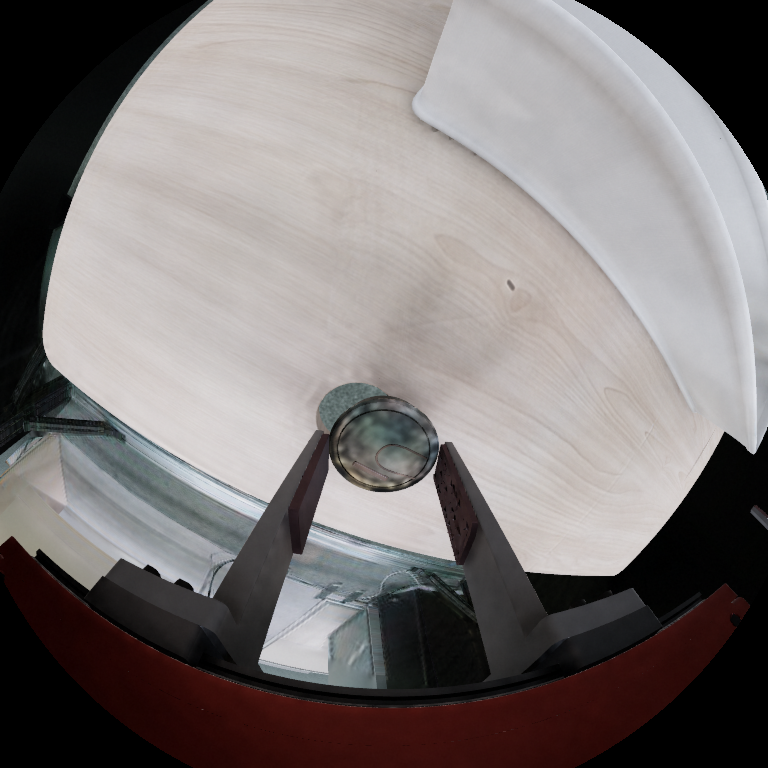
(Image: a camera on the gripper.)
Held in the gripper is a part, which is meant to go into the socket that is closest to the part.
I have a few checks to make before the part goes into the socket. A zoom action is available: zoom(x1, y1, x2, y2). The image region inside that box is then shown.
zoom(290, 310, 490, 510)
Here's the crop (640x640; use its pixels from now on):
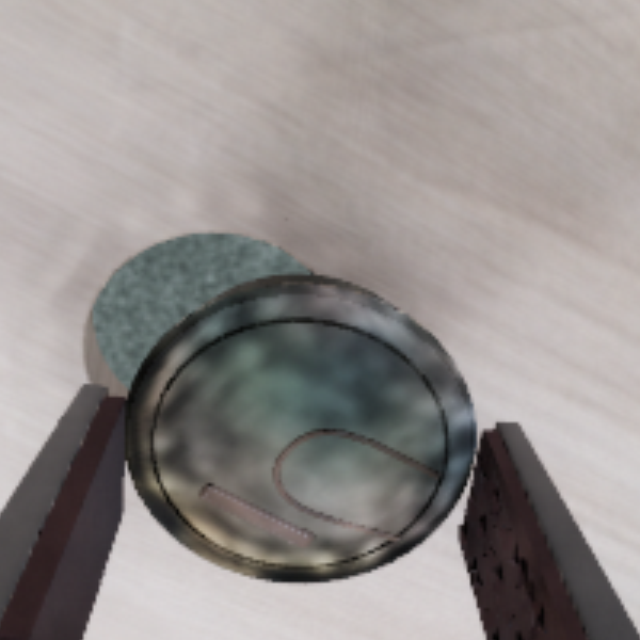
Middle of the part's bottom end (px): [298, 403]
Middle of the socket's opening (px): [213, 355]
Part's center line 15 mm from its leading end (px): [296, 457]
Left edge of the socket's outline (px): [84, 369]
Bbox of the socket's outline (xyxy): [83, 232, 341, 463]
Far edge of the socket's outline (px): [228, 463]
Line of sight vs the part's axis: 30 degrees
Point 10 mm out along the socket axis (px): [214, 383]
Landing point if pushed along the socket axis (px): [284, 337]

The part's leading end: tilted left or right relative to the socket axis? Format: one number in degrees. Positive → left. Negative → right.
-7

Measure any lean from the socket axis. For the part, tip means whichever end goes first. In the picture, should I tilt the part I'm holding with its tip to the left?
Yes

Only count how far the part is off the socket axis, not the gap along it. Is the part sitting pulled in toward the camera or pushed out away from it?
Pulled in toward the camera, 1.8 mm.

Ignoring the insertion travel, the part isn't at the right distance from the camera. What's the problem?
It's too close to the camera.

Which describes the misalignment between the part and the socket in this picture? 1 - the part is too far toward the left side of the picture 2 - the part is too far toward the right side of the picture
2

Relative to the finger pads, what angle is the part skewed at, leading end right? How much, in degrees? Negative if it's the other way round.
0
